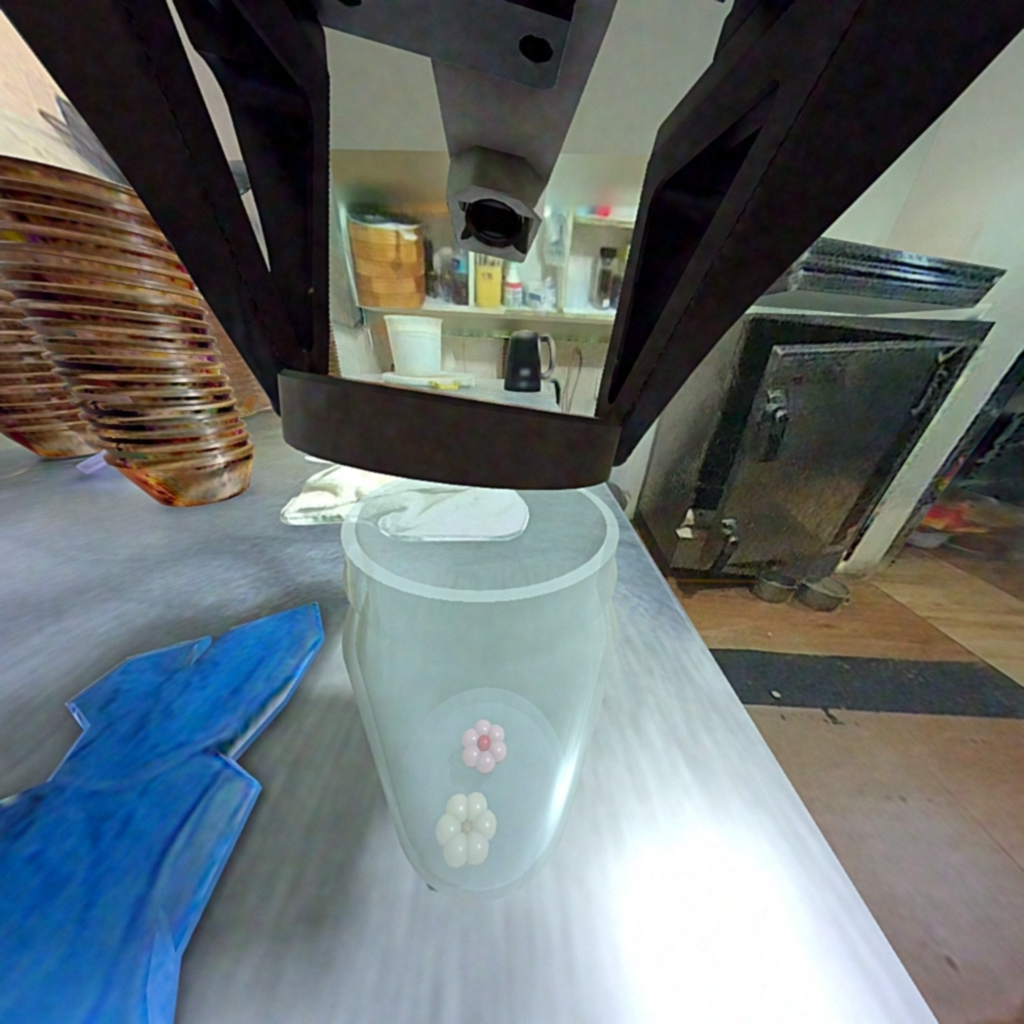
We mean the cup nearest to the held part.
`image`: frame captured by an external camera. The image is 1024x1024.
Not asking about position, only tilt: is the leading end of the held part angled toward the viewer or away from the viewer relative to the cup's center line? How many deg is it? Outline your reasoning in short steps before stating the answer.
If it were straight, the held part would be seen about 74° from end-on
It's seen about 81° from end-on
Its tail end leans 81 - 74 = 7° away from the viewer, so its leading end points toward the viewer
Answer: Toward, 7 deg
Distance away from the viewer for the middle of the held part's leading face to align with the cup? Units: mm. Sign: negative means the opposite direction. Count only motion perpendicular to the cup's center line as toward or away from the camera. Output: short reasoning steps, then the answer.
Leading end at x=461, y=446, cup at x=485, y=509
Gap along the axis ≈ 11.3 mm
Pushed straight on, it lands at x=462, y=489
Its miss has a component of 20.5 px away from the viewer
Scale that way ≈ 1.74 px/mm
Offset = 20.5 / 1.74 = 11.8 mm
Answer: -11.8
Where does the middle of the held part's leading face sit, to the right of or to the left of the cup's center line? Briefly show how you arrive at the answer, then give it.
Leading end at x=461, y=446, cup at x=485, y=509
Gap along the axis ≈ 11.3 mm
Pushed straight on, it lands at x=462, y=489
Its miss has a component of 21.9 px to the left
Scale that way ≈ 4.08 px/mm
Offset = 21.9 / 4.08 = 5.4 mm
Answer: Left
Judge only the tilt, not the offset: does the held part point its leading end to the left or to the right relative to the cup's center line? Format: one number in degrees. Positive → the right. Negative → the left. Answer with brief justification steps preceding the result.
Leading end at x=461, y=446
10 mm back along its center line: x=465, y=404
If it were straight, that would be at x=460, y=404
The difference has a component of 5.3 px to the right
At about 4.33 px/mm, that's 5.3 / 4.33 = 1.2 mm
Its tail end leans asin(1.2 / 10) = 7° that way, so its leading end points to the left
Answer: -7
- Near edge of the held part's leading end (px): x=458, y=485
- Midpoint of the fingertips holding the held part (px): x=462, y=438
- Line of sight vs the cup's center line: 63 deg
